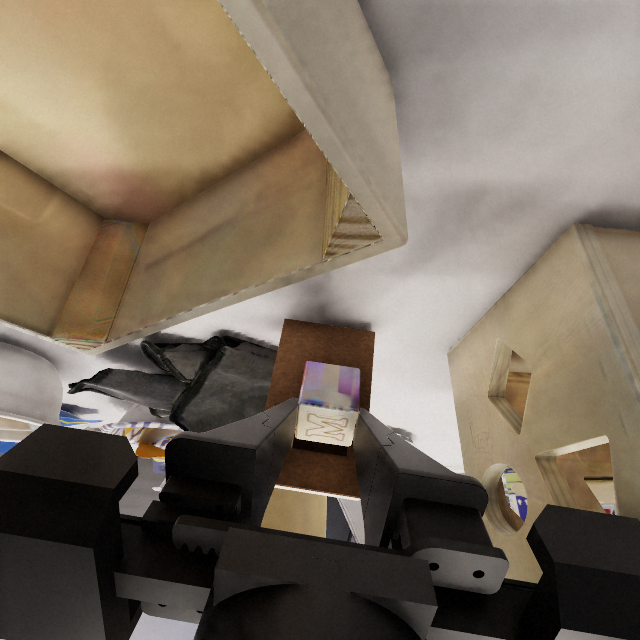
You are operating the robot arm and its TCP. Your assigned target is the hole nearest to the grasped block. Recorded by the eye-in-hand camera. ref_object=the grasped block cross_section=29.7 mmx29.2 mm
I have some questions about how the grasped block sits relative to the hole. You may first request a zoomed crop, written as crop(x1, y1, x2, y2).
crop(270, 350, 390, 470)
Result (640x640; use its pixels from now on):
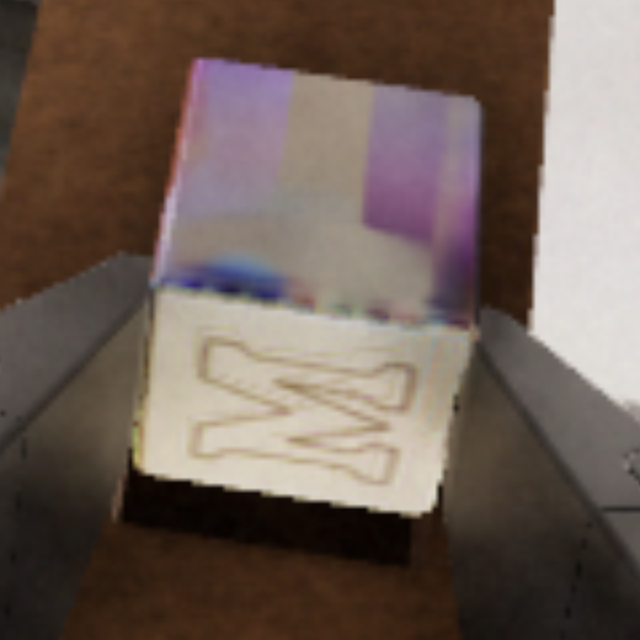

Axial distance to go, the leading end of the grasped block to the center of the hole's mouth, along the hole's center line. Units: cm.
Unclear when looking along the axis: roughly 0 to 1.6 cm. A side view would help.
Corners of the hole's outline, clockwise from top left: (161, 220), (454, 265), (425, 571), (109, 522)
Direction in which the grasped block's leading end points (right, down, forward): [-0.10, 0.77, 0.63]
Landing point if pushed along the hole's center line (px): (289, 389)
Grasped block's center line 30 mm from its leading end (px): (329, 183)

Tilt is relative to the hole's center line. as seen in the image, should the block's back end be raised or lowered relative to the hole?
it should be lowered.

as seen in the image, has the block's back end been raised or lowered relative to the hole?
it's been raised.

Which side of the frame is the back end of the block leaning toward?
Right

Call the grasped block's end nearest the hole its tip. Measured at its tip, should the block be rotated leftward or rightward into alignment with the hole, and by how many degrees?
Rightward, 3°
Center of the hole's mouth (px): (288, 388)

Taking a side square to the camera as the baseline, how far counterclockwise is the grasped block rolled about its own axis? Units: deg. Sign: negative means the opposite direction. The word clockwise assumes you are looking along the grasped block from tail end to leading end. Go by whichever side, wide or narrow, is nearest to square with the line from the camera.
4
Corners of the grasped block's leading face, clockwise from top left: (172, 242), (439, 282), (430, 521), (130, 476)
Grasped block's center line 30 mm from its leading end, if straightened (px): (314, 295)
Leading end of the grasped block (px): (293, 373)
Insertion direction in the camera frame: [-0.05, 0.48, 0.87]

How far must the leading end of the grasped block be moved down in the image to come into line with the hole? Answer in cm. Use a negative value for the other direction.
0.0
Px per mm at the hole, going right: 9.3
